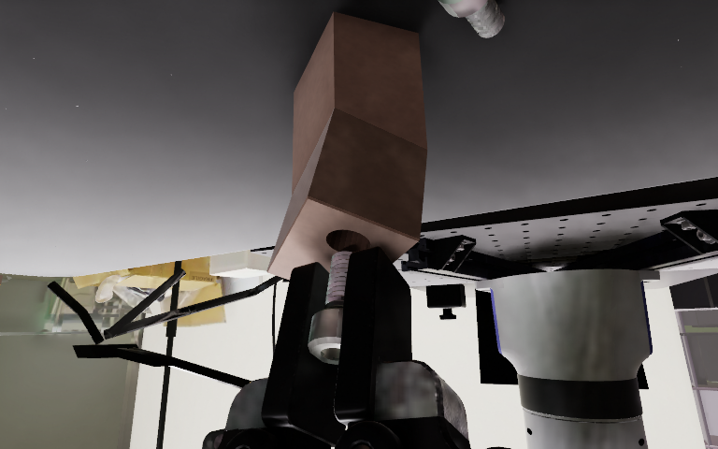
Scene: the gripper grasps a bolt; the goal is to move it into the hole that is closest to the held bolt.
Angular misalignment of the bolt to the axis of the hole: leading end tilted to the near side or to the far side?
Far side
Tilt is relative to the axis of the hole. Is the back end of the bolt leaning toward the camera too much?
Yes
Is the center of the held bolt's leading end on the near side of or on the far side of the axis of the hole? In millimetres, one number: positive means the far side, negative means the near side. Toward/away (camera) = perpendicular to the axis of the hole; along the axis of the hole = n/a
7
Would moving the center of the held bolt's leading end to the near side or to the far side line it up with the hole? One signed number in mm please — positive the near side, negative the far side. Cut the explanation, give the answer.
7
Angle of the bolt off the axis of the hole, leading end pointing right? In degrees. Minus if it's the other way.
-4
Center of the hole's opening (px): [348, 242]
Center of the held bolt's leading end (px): [346, 260]
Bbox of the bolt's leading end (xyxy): [331, 251, 361, 269]
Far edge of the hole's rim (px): [346, 254]
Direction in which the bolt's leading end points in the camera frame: [0.07, -0.75, 0.66]
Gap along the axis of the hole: 1 mm
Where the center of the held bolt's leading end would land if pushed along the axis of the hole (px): [347, 256]
